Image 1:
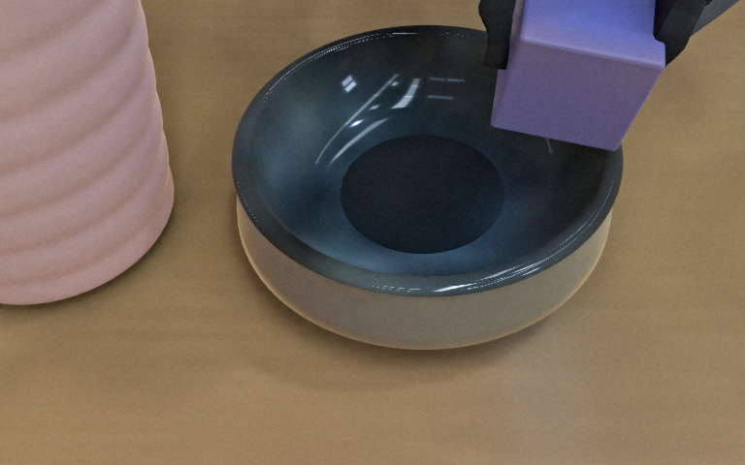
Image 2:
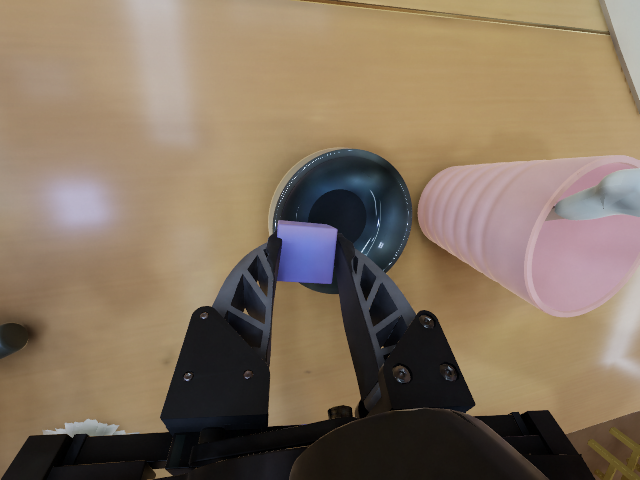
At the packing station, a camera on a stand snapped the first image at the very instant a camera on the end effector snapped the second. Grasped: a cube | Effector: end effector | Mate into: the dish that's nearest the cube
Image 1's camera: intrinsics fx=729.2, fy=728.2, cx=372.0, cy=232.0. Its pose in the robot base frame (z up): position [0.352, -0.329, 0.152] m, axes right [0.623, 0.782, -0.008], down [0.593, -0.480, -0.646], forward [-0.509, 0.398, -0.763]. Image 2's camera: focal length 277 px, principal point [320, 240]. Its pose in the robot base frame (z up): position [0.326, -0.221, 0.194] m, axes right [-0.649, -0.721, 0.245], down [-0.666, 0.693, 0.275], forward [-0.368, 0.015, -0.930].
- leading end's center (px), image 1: [556, 95]
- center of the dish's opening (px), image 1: [424, 135]
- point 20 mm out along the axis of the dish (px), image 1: [428, 68]
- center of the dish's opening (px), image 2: [347, 226]
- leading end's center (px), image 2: [301, 246]
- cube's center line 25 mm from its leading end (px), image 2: [305, 253]
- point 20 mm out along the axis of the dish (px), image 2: [359, 235]
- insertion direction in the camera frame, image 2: [-0.24, -0.28, 0.93]
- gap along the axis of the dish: 7 mm
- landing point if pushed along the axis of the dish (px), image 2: [299, 242]
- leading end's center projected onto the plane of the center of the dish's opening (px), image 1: [551, 117]
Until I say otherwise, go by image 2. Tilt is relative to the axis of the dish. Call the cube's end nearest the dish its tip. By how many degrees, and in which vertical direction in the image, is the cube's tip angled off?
9° down
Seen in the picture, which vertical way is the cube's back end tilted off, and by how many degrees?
Up, 9°
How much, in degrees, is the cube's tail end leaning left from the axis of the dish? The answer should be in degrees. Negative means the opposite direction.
5
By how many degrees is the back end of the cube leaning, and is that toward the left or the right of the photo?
5°, toward the left.
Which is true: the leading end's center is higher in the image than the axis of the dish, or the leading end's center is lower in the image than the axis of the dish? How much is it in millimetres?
lower, 8 mm
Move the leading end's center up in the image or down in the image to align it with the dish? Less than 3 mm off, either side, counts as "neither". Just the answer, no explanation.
up
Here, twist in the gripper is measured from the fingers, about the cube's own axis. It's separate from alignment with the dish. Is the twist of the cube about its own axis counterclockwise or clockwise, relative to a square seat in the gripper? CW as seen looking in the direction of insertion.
clockwise
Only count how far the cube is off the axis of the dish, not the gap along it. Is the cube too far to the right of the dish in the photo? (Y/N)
N
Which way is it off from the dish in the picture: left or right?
Left
